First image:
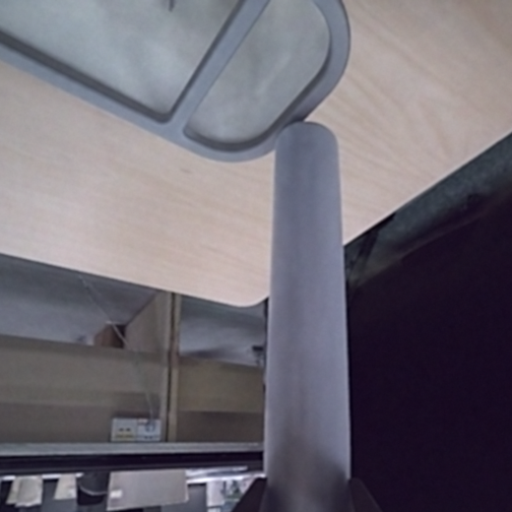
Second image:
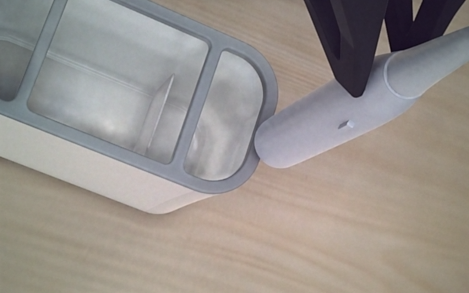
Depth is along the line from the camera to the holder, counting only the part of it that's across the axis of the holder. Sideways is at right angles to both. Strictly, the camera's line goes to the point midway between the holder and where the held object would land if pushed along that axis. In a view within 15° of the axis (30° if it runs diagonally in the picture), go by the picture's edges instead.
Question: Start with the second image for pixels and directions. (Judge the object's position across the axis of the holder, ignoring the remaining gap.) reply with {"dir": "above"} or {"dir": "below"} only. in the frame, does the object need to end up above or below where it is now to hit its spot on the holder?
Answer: {"dir": "above"}

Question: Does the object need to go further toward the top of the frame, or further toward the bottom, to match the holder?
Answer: Further toward the top

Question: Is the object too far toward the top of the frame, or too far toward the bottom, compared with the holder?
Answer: Too far toward the bottom

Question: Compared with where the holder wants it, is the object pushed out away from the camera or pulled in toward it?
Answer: Pushed out

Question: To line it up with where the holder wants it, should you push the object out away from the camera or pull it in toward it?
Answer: Pull in

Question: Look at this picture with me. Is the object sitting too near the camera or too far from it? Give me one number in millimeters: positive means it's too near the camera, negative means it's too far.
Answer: -13 mm

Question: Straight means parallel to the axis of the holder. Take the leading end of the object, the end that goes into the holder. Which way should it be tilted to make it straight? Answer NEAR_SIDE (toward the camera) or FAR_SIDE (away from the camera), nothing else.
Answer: NEAR_SIDE

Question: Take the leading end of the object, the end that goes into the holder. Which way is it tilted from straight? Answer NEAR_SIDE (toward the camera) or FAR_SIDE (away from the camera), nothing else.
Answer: FAR_SIDE
